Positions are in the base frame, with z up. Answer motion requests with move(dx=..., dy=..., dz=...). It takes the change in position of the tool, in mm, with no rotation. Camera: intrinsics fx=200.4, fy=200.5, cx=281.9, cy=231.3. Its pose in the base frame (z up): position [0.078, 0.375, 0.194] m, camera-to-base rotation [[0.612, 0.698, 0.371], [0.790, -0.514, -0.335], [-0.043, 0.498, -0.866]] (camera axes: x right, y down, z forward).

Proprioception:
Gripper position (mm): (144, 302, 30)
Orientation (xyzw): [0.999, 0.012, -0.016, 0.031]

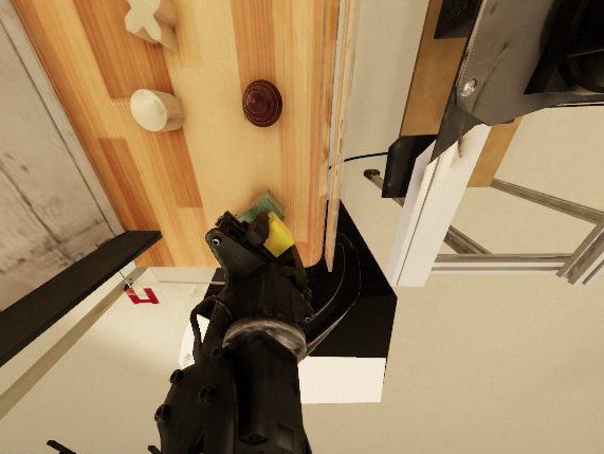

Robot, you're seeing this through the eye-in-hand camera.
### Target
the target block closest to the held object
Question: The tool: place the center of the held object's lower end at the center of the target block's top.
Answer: move(dx=-13, dy=-13, dz=-4)

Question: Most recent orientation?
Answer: [0.999, 0.012, -0.016, 0.031]

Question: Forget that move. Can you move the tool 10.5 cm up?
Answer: move(dx=0, dy=0, dz=105)
